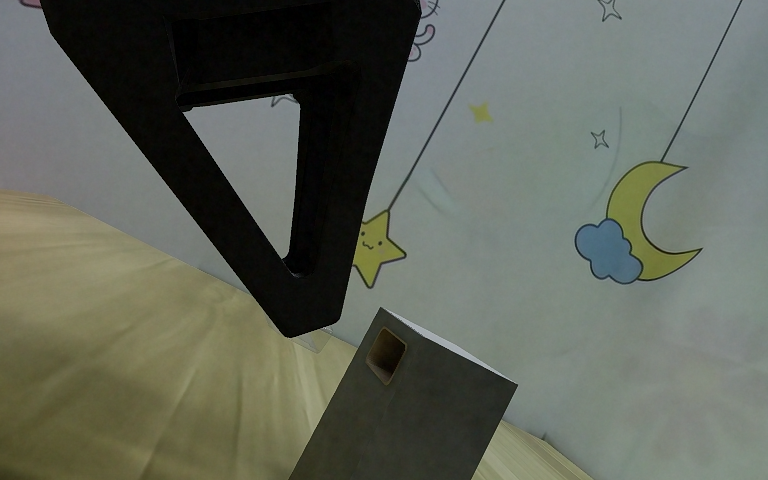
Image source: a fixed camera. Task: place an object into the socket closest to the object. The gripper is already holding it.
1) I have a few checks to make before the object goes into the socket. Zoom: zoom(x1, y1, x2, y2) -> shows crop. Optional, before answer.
zoom(310, 270, 460, 420)
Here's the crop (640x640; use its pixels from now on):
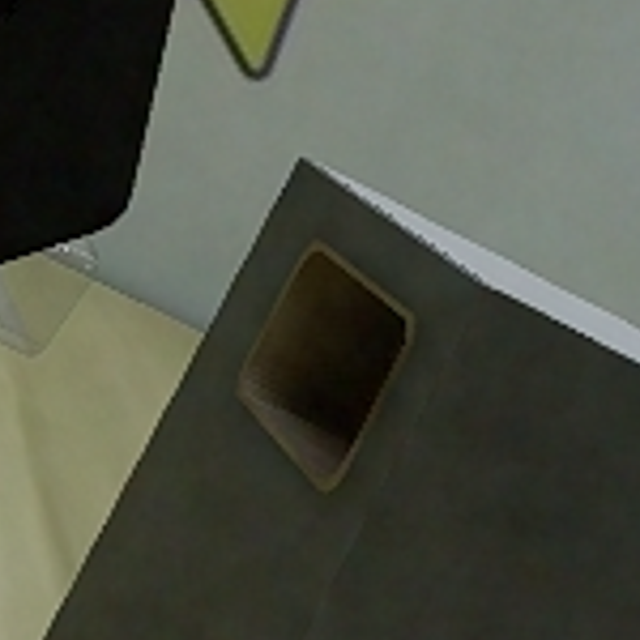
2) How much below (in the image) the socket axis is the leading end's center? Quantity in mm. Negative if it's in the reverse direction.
2
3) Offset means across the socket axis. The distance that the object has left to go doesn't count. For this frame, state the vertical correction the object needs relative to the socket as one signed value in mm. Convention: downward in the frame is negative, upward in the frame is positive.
+2 mm
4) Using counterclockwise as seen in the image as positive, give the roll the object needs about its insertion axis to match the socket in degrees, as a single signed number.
8
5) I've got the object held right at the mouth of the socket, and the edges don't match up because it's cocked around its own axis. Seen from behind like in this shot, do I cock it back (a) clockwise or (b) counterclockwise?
b
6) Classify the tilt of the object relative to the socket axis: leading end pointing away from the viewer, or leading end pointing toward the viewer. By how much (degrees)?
away, 7°
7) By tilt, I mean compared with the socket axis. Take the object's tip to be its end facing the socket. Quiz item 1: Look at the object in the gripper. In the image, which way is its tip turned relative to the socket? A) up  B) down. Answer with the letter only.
B
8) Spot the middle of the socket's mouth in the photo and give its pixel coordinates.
(320, 357)
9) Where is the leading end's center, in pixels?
(40, 256)
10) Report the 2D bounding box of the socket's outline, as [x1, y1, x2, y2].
[238, 243, 414, 489]
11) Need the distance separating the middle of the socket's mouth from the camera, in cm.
14.4 cm
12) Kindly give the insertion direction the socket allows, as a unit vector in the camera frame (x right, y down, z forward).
[0.82, 0.47, 0.32]
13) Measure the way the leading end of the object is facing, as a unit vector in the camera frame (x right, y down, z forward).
[0.75, 0.51, 0.42]
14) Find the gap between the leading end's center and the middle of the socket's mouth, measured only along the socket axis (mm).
21 mm
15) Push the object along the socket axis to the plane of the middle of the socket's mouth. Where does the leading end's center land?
(313, 386)
